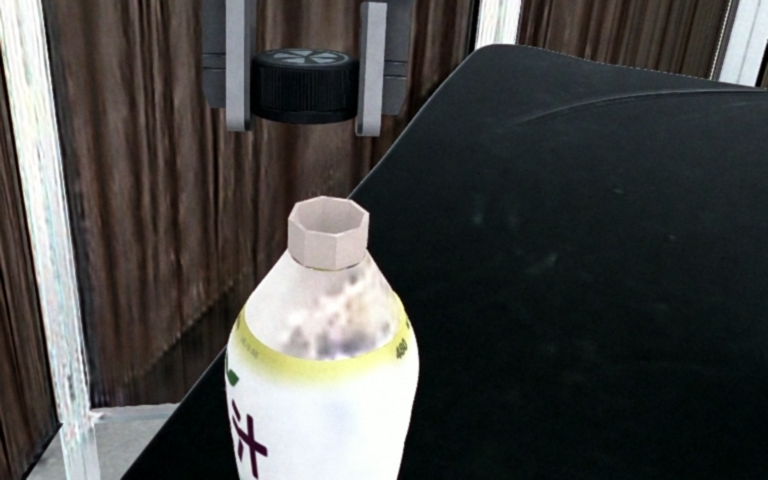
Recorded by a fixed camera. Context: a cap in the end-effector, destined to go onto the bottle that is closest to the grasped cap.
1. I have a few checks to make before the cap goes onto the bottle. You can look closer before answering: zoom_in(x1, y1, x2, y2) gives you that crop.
zoom_in(150, 20, 450, 320)
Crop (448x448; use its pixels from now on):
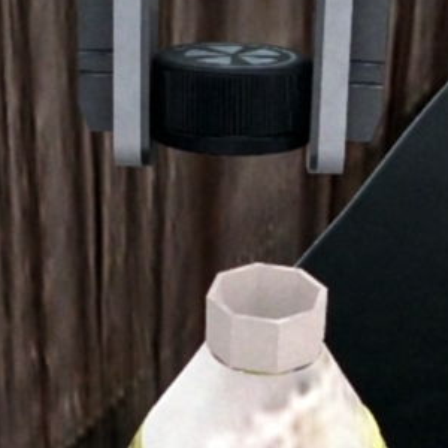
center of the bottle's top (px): (267, 291)
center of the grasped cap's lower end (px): (232, 136)
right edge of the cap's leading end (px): (311, 138)
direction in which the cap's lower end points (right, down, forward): [-0.04, 0.93, 0.37]
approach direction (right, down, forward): [-0.06, 0.85, 0.52]
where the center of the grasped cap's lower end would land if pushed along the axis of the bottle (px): (229, 289)

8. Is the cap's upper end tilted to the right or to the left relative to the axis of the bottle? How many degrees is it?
0.5 degrees left

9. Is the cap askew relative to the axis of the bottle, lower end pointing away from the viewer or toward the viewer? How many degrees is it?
9.5 degrees toward
